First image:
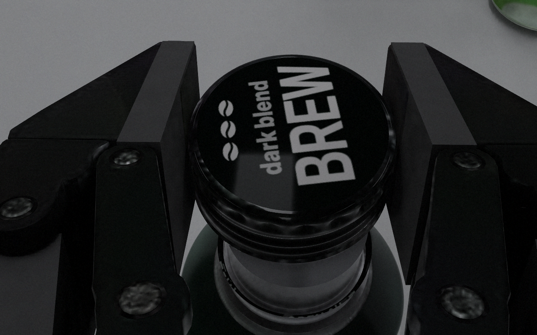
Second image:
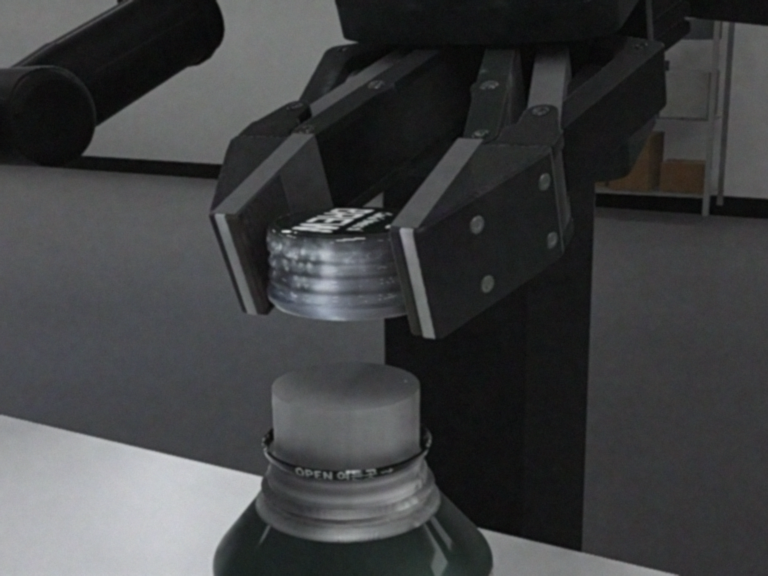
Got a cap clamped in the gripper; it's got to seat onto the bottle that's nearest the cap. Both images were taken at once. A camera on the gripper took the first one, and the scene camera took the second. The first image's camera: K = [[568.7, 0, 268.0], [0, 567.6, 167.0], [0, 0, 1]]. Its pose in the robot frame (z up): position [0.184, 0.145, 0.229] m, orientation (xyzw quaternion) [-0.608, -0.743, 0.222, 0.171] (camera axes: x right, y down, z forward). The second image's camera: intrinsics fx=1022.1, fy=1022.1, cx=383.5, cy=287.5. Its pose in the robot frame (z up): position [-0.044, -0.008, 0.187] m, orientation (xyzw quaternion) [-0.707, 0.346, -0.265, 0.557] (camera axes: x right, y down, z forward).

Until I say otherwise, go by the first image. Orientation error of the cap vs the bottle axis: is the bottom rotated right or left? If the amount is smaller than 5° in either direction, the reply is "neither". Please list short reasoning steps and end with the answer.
Bottom at (290, 179)
10 mm back along its center line: (291, 151)
If it were straight, that would be at (291, 152)
The difference has a component of 0.1 px left
At about 5.34 px/mm, that's 0.1 / 5.34 = 0.0 mm
Its top leans asin(0.0 / 10) = 0° that way
Final answer: neither

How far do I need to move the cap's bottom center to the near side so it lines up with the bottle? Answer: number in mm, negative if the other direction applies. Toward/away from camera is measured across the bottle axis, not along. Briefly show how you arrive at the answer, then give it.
The first image: bottom at (290, 179), bottle at (296, 218)
The second image: bottom at (354, 298), bottle at (345, 384)
Let g be the gap along the axis, d the offset away from the first image's camera, and s the offset to the right in the first image
s ≈ -1.7 mm
In the first image it looks 7.8 mm out along the axis: 0.46 g + 0.89 d + 0.01 s = 7.8
In the second image it looks 19.1 mm out along the axis: 0.94 g - 0.28 d + 0.18 s = 19.1
Solving: g = 20.2 mm, d = -1.6 mm
Final answer: -1.6
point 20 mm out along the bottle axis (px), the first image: (298, 173)
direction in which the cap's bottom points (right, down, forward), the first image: [0.02, 0.55, 0.84]
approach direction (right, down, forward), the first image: [0.02, 0.54, 0.84]
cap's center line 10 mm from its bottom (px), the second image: (353, 255)
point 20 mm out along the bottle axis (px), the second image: (343, 299)
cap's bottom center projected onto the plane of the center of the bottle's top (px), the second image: (355, 383)
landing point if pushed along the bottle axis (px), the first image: (288, 224)
